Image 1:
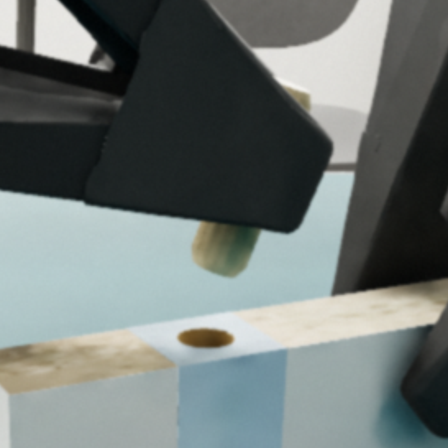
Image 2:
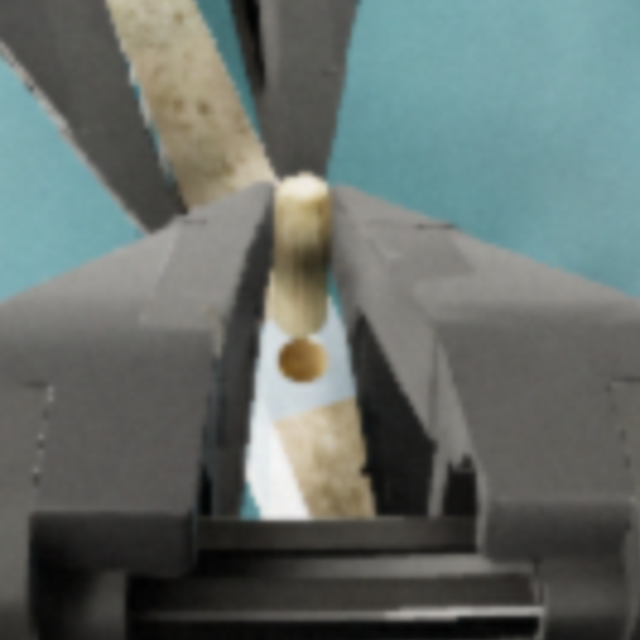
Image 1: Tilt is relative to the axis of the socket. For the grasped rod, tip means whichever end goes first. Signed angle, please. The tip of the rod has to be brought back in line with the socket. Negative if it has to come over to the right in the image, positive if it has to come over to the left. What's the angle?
-18°

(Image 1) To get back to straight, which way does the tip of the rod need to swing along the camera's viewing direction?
Away from the camera
